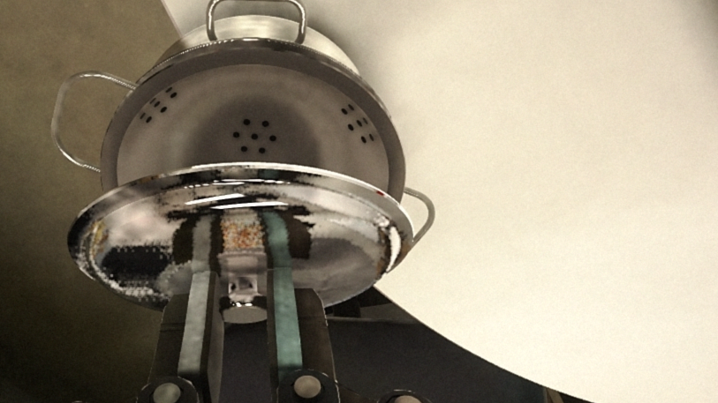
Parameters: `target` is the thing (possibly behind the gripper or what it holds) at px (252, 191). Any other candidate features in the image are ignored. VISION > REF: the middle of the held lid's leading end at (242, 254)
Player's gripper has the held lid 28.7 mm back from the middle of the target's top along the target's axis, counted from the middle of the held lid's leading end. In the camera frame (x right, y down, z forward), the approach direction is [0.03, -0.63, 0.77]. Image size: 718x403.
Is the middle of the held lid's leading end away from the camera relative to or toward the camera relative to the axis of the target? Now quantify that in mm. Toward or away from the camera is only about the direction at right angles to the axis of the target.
away, 0.7 mm

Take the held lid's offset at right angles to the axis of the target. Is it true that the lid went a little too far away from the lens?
Yes

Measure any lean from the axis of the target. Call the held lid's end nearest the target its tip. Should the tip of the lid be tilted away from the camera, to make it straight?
Yes

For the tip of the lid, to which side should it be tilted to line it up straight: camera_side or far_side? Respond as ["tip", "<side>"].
["tip", "far_side"]

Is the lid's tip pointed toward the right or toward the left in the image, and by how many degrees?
Toward the left, 4.1°

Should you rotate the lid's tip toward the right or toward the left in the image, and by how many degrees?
Toward the right, 4.1°

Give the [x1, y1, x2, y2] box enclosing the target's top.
[98, 48, 406, 291]

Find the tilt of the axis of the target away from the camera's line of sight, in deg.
38.6°

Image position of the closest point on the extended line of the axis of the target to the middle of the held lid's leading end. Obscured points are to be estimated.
(249, 252)

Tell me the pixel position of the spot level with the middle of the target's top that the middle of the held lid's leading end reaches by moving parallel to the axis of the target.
(245, 192)
